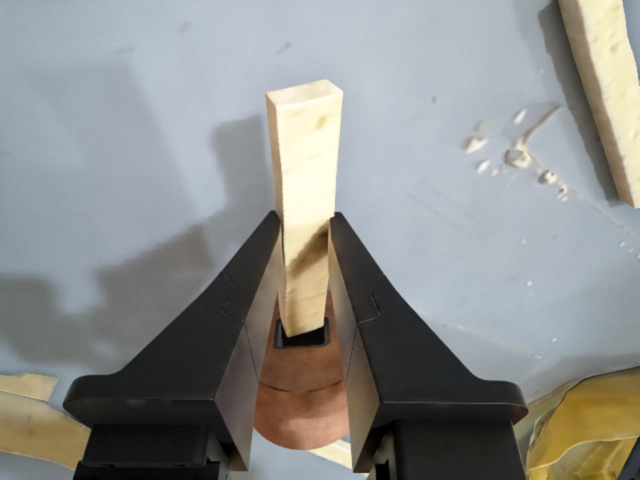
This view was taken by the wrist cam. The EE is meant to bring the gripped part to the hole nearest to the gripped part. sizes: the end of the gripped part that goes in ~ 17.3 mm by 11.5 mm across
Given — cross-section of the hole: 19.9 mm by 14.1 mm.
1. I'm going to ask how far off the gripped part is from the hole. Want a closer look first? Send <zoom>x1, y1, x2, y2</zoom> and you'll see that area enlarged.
<zoom>200, 160, 420, 380</zoom>
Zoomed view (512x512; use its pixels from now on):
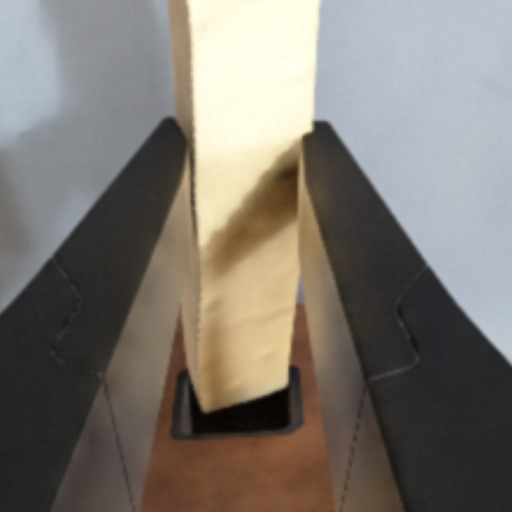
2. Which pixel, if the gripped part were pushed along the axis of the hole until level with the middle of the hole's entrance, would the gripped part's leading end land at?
(237, 398)
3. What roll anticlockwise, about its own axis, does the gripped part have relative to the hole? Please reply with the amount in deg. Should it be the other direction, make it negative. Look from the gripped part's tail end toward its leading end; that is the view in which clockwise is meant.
18
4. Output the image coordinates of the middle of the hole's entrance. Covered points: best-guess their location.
(237, 401)
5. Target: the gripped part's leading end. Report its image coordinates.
(236, 378)
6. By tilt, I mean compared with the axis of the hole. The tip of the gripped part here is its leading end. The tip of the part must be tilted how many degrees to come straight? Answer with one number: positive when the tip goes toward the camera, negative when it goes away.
+9°
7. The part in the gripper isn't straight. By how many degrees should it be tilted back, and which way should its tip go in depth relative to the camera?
9°, tip toward the camera
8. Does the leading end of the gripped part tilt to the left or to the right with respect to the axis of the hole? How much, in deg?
1 degree left
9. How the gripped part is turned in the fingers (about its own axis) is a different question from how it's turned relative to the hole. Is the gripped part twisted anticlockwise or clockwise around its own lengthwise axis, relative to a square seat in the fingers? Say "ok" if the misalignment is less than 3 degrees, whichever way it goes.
anticlockwise
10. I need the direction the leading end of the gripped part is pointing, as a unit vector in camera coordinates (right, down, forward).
[-0.03, 0.71, 0.70]
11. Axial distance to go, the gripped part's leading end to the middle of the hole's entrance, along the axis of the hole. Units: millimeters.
5 mm
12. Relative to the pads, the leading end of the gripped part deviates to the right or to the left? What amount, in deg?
0 degrees
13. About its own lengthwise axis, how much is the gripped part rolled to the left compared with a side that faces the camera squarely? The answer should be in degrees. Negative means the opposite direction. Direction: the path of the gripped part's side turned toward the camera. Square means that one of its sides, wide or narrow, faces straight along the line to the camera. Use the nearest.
-19
